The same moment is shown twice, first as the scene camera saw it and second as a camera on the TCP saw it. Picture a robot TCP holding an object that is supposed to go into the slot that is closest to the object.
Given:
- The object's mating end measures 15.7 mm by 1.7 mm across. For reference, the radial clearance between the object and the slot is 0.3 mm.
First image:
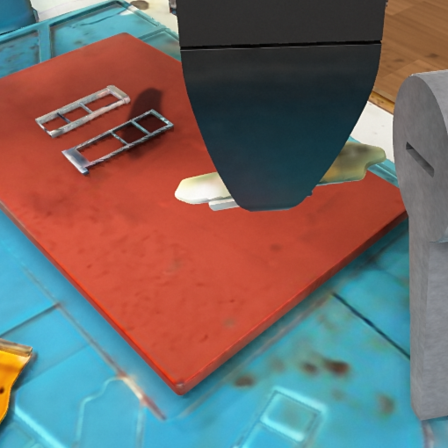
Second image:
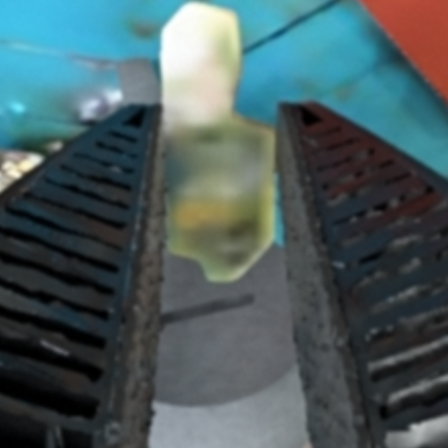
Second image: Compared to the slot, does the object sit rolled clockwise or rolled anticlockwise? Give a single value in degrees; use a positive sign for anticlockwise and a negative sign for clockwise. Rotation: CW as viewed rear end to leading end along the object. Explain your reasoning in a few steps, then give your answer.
Across its leading end, its midline runs from (207, 282) to (247, 277)
Matched to the slot, that would run from (207, 284) to (247, 275)
So it's rolled about 8° clockwise
Final answer: -8
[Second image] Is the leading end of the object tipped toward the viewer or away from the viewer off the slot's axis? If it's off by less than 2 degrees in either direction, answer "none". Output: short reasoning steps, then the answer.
Leading end at (227, 280)
30 mm back along its center line: (200, 109)
If it were straight, that would be at (204, 123)
The difference has a component of 14.9 px away from the viewer
At about 4.85 px/mm, that's 14.9 / 4.85 = 3.1 mm
Its rear end leans asin(3.1 / 30) = 6° that way, so its leading end points toward the viewer
Final answer: toward
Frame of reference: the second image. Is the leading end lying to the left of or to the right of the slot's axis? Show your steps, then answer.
Leading end at (227, 280), slot at (202, 309)
Gap along the axis ≈ 6.0 mm
Pushed straight in, it lands at (231, 306)
Its miss has a component of 28.9 px to the right
Scale that way ≈ 6.6 px/mm
Offset = 28.9 / 6.6 = 4.4 mm
Final answer: right
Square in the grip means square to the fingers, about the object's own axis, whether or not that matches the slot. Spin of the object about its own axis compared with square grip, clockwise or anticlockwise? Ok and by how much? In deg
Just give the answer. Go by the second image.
anticlockwise, 3 degrees
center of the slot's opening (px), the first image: (419, 159)
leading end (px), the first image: (385, 152)
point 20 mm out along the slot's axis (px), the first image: (326, 171)
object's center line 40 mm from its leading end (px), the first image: (202, 194)
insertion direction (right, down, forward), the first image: [0.98, -0.13, 0.12]
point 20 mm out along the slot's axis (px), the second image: (186, 216)
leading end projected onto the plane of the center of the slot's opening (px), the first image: (412, 148)
